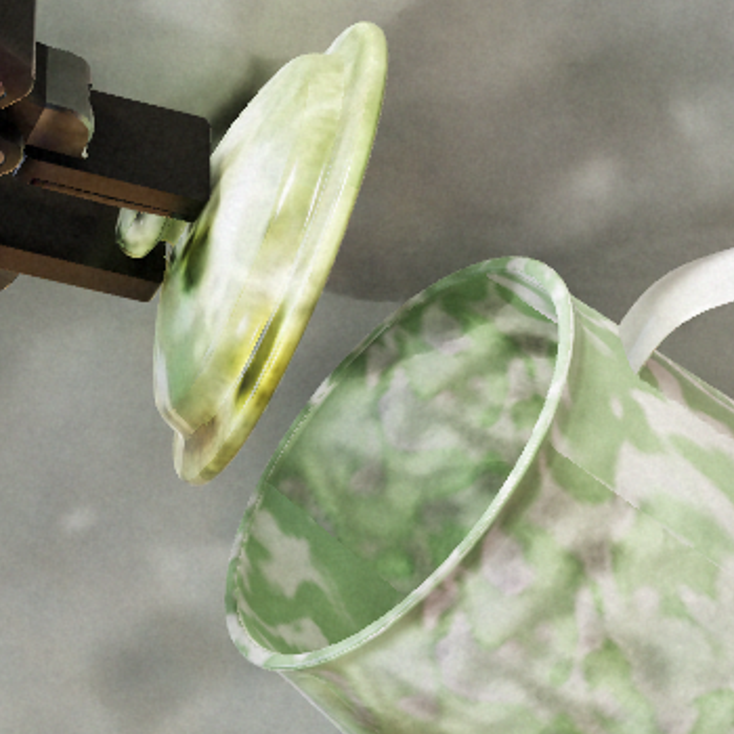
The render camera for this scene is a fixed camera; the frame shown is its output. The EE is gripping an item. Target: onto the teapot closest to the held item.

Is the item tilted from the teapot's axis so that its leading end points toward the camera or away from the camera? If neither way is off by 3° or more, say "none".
toward
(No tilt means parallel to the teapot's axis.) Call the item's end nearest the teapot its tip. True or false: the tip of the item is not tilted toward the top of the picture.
False
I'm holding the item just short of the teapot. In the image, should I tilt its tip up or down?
Down
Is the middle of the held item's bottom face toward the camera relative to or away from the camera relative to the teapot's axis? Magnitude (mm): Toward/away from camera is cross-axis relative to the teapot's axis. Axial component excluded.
away, 18.7 mm
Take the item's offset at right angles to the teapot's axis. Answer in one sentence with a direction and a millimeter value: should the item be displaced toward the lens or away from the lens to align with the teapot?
It should be displaced 18.7 mm toward the lens.
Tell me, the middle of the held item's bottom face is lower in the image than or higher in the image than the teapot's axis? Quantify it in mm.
higher, 18.0 mm
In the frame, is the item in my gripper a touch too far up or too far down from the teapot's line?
up
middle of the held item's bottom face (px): (288, 257)
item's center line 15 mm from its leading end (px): (217, 228)
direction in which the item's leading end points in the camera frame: [0.92, 0.37, 0.12]
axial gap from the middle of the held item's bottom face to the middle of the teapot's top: 35.5 mm
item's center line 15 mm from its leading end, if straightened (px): (232, 212)
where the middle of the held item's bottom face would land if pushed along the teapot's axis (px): (418, 360)
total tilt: 20.4°
